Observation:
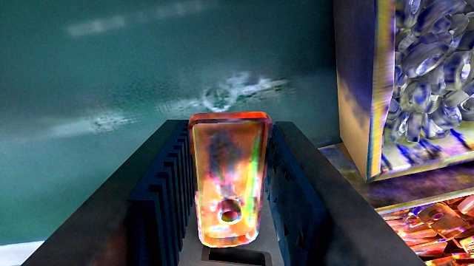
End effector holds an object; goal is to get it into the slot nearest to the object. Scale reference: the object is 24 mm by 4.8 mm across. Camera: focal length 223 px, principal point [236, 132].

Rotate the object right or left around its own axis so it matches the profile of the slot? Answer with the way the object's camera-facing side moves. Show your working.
Across its leading end, its midline runs from [208, 243] to [247, 239]
Matched to the slot, that would run from [209, 241] to [248, 241]
So it's rolled about 6° right
Answer: left

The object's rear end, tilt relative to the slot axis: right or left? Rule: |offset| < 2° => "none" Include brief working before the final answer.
Leading end at [228, 241]
50 mm back along its center line: [230, 148]
If it were straight, that would be at [257, 151]
The difference has a component of 26.2 px left
At about 3.2 px/mm, that's 26.2 / 3.2 = 8.2 mm
Its rear end leans asin(8.2 / 50) = 9° that way, so its leading end points right
Answer: left

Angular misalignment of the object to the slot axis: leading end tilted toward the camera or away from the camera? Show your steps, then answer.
Leading end at [228, 241]
50 mm back along its center line: [230, 148]
If it were straight, that would be at [257, 151]
The difference has a component of 5.0 px toward the camera
At about 1.9 px/mm, that's 5.0 / 1.9 = 2.6 mm
Its rear end leans asin(2.6 / 50) = 3° that way, so its leading end points away from the camera
Answer: away

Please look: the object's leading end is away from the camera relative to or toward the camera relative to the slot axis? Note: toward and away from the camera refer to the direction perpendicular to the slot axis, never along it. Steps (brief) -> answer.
Leading end at [228, 241], slot at [237, 256]
Gap along the axis ≈ 5.5 mm
Pushed straight in, it lands at [226, 248]
Its miss has a component of 2.8 px away from the camera
Scale that way ≈ 2.19 px/mm
Offset = 2.8 / 2.19 = 1.3 mm
Answer: away

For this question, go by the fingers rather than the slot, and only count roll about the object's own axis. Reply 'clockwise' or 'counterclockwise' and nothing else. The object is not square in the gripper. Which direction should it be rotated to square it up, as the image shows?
clockwise
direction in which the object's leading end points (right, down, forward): [-0.03, 0.84, 0.54]
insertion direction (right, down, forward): [-0.20, 0.82, 0.53]
